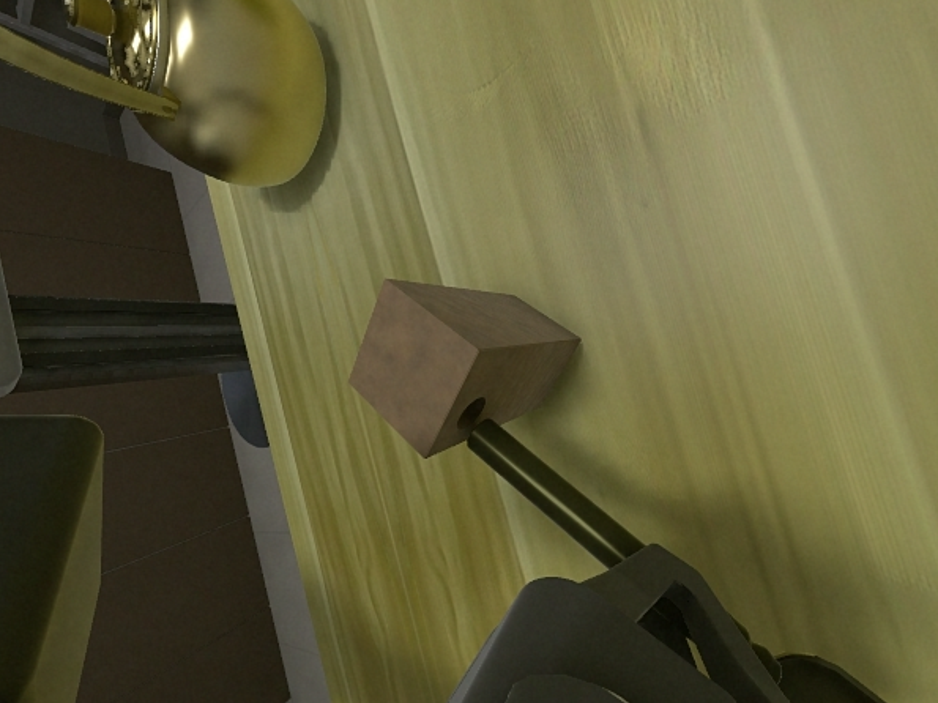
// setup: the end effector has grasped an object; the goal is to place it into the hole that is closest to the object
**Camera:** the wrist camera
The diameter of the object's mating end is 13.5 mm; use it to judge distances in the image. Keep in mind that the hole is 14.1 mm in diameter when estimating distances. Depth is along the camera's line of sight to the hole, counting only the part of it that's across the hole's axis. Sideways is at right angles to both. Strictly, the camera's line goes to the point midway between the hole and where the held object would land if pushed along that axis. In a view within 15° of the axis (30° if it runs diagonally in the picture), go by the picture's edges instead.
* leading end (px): (479, 432)
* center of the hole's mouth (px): (471, 413)
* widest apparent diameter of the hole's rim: 41 px
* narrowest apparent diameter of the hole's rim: 15 px
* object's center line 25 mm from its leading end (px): (531, 476)
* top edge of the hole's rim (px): (485, 398)
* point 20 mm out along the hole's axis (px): (514, 450)
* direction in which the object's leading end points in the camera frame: [-0.72, -0.51, 0.47]
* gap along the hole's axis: 3.2 mm
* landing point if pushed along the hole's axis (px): (472, 426)

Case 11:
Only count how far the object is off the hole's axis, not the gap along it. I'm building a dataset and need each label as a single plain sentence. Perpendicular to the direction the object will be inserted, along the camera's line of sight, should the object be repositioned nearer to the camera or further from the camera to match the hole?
It should be repositioned nearer to the camera.

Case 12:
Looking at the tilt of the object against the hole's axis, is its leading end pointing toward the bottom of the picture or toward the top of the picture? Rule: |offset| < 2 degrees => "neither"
neither

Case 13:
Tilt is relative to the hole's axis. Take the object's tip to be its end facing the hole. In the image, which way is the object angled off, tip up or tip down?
Tip down

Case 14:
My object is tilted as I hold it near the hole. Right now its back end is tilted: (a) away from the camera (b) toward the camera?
b

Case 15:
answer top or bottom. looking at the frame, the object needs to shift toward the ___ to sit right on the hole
top

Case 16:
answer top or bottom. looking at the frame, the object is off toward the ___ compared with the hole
bottom
